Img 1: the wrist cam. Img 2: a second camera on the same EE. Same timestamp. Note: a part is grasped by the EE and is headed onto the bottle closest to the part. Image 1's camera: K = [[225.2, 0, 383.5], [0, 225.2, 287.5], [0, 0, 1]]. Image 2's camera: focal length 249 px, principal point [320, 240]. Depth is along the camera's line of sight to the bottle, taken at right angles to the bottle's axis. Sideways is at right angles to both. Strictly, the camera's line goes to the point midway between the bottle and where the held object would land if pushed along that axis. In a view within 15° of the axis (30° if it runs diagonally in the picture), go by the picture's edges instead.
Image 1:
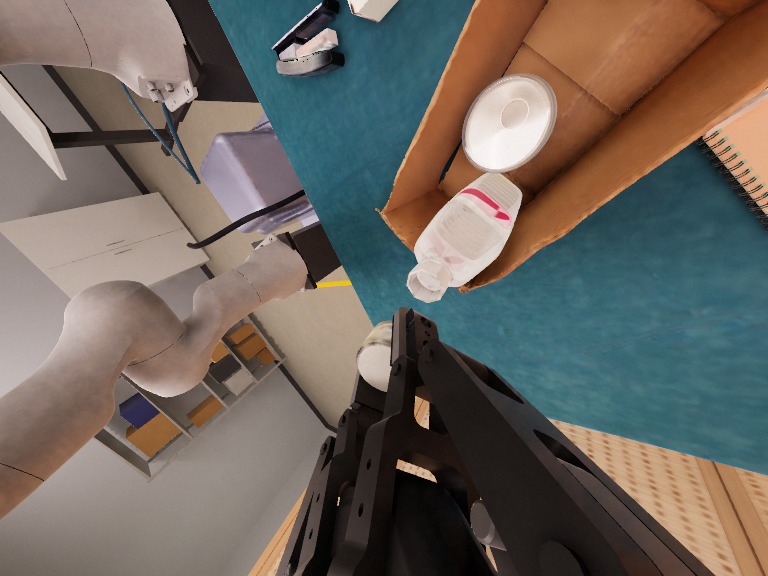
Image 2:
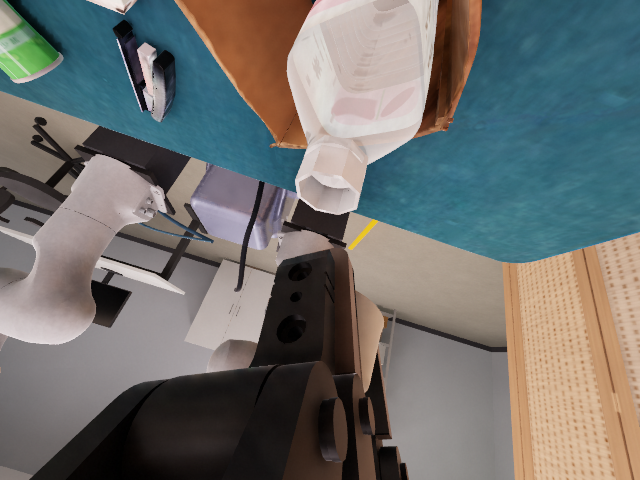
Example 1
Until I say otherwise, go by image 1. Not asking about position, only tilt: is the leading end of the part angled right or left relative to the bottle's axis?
Left

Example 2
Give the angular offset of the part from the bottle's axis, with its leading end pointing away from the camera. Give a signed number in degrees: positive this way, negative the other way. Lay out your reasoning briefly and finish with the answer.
Leading end at [395, 345]
20 mm back along its center line: [383, 367]
If it were straight, that would be at [377, 371]
The difference has a component of 5.6 px toward the camera
At about 0.91 px/mm, that's 5.6 / 0.91 = 6.2 mm
Its rear end leans asin(6.2 / 20) = 18° that way, so its leading end points away from the camera
So: 18

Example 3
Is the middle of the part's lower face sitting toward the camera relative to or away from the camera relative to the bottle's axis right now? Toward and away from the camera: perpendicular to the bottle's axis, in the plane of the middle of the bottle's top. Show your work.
Image 1: leading end at [395, 345], bottle at [424, 286]
Image 2: leading end at [336, 310], bottle at [326, 195]
Let g be the gap along the axis, d the offset away from image 1's camera, and s the offset to the right in image 1
s ≈ 7.1 mm
In image 1 it looks 37.0 mm out along the axis: 0.65 g + 0.76 d - 0.03 s = 37.0
In image 2 it looks 15.5 mm across the axis (right is positive): 0.66 d + 0.75 s = 15.5
Solving: g = 39.2 mm, d = 15.4 mm
So: Away
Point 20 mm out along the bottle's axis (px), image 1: [410, 303]
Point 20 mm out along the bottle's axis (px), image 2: [311, 240]
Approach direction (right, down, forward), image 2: [0.26, -0.86, 0.43]
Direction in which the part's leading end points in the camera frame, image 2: [0.36, -0.66, 0.66]
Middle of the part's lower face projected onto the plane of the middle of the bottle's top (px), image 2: [359, 216]
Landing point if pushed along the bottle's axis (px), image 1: [422, 306]

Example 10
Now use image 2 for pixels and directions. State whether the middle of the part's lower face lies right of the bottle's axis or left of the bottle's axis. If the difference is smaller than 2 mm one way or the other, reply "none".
Right

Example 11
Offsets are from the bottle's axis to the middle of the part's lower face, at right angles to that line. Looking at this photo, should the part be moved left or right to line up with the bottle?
It should be moved left.
